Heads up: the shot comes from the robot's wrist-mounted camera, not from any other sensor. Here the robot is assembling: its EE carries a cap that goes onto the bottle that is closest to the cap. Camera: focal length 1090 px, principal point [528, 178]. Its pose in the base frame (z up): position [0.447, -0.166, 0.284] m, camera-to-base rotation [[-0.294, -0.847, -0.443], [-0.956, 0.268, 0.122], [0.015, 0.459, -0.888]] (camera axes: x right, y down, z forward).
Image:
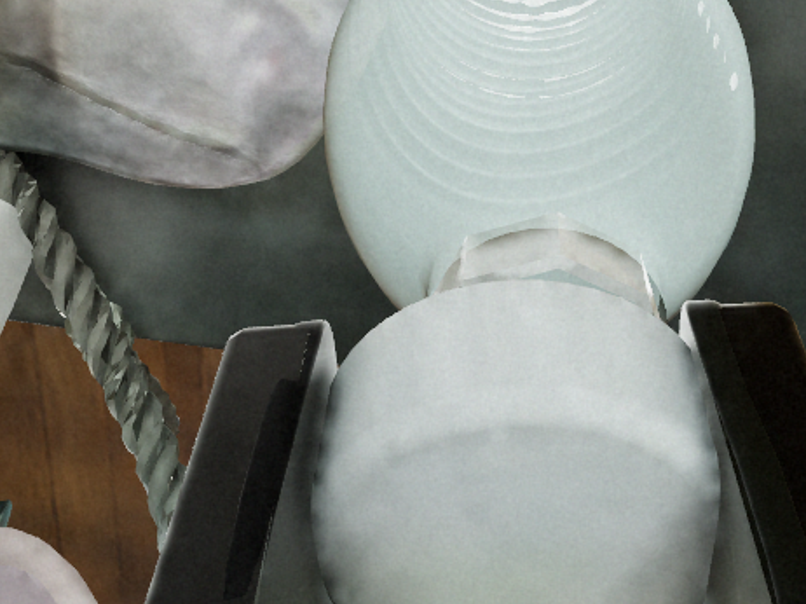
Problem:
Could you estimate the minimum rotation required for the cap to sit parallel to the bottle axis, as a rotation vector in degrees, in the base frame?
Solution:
[1, 7, 0]
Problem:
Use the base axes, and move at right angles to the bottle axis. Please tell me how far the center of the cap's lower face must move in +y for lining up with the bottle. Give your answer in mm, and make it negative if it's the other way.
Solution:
0
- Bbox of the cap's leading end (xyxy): [325, 276, 713, 551]
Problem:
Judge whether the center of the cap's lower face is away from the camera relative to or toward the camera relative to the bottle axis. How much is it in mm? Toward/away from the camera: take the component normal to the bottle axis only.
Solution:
Toward, 10 mm
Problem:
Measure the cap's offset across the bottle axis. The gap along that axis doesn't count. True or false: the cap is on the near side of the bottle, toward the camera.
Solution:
True
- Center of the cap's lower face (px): [519, 427]
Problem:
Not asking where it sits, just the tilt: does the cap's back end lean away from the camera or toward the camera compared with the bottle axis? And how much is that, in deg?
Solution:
Away, 7°
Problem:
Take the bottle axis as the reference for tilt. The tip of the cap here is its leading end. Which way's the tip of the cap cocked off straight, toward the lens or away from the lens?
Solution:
Toward
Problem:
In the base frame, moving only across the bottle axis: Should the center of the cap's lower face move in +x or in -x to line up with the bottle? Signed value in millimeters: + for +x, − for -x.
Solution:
-11
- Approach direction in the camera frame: [-0.01, -0.46, 0.89]
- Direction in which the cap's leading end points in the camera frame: [-0.03, -0.56, 0.83]
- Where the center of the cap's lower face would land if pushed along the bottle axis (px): [518, 275]
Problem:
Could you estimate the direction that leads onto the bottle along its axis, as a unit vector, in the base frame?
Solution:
[0.00, 0.00, -1.00]
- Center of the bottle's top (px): [547, 363]
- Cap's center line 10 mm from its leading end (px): [523, 536]
